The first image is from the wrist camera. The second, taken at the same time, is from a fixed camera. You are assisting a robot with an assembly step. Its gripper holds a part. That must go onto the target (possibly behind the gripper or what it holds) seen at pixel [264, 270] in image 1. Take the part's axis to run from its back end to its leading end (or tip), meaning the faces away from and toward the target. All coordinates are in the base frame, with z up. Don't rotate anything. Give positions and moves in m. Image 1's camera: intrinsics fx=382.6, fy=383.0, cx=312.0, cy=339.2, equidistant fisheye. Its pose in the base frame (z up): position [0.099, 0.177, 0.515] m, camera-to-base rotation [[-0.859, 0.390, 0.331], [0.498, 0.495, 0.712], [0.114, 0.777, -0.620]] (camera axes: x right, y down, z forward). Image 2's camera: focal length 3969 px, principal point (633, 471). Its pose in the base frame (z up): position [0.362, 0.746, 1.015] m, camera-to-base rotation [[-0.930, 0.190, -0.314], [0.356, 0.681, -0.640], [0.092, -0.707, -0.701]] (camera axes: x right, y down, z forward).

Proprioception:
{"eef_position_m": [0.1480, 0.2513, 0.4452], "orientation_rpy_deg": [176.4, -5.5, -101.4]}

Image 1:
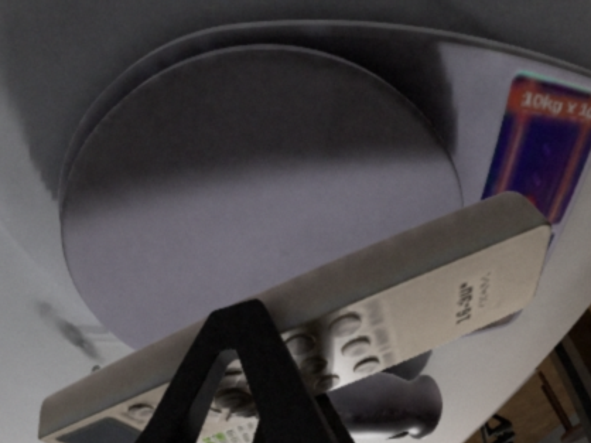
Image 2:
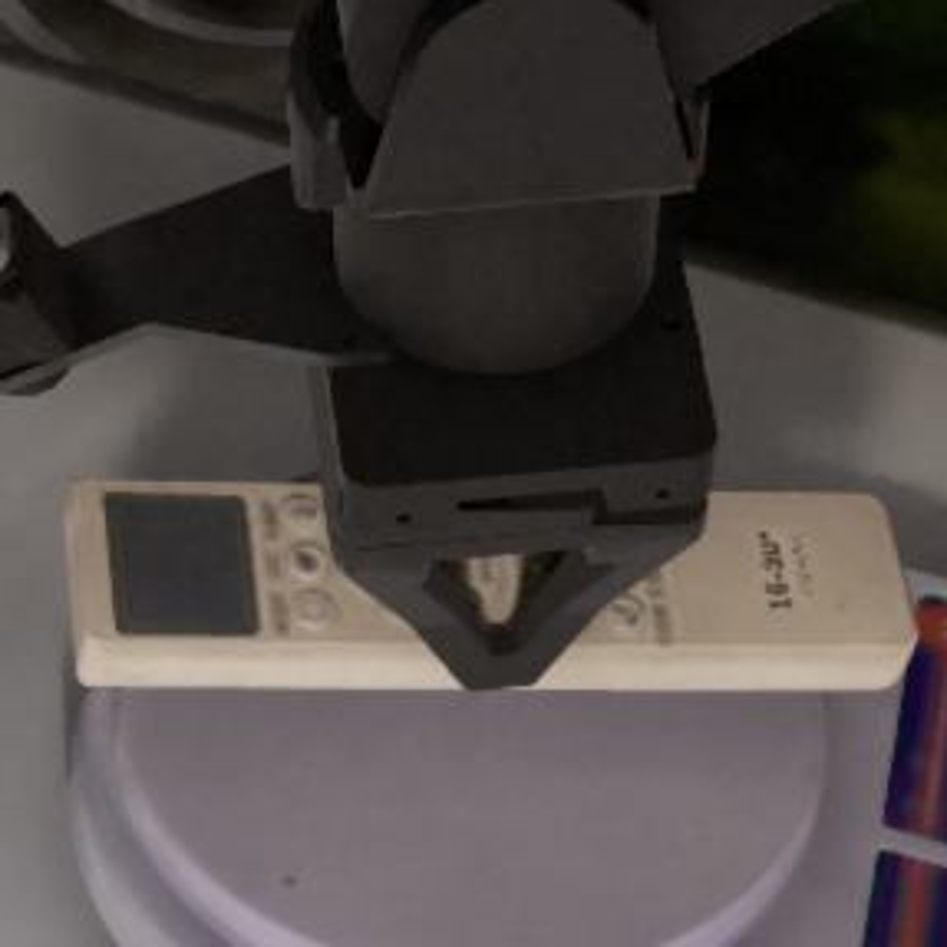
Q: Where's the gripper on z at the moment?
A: 0.4452

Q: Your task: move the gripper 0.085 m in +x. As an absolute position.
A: [0.2330, 0.2513, 0.4452]
